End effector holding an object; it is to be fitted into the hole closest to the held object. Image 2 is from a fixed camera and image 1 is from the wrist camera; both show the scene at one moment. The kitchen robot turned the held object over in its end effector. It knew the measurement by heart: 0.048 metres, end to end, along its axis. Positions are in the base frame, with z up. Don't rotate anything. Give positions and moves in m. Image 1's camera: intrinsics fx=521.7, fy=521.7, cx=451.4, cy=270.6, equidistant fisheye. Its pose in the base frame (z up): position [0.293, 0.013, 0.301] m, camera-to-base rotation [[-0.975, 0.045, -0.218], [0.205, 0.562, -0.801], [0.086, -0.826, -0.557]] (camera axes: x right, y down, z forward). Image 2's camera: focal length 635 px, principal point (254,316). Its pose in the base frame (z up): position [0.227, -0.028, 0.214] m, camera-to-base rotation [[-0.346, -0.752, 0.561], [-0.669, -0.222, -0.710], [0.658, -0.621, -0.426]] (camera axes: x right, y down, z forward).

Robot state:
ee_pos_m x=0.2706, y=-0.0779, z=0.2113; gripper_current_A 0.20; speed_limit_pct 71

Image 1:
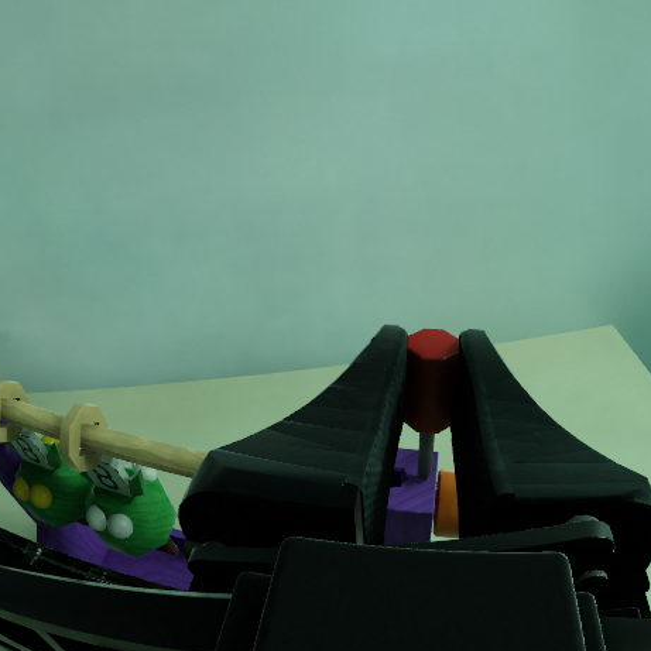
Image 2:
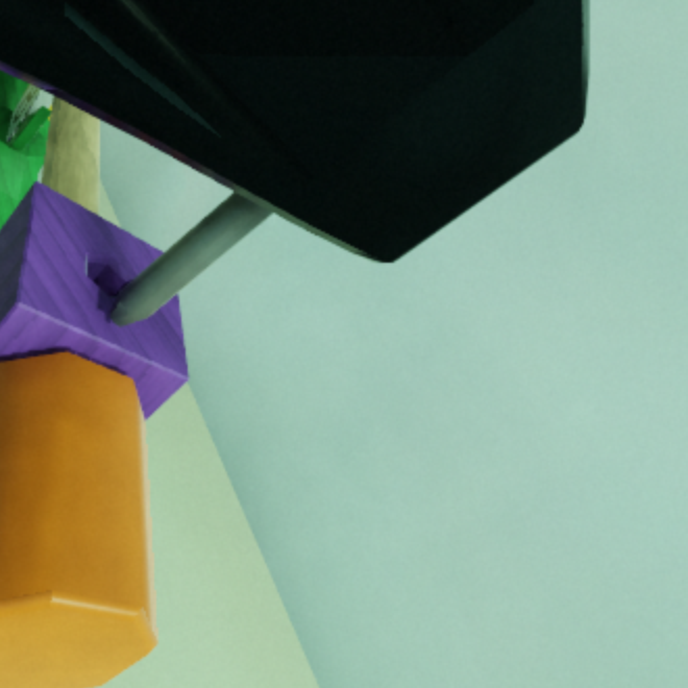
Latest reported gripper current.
0.20 A
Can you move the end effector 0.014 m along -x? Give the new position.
x=0.2566, y=-0.0779, z=0.2113
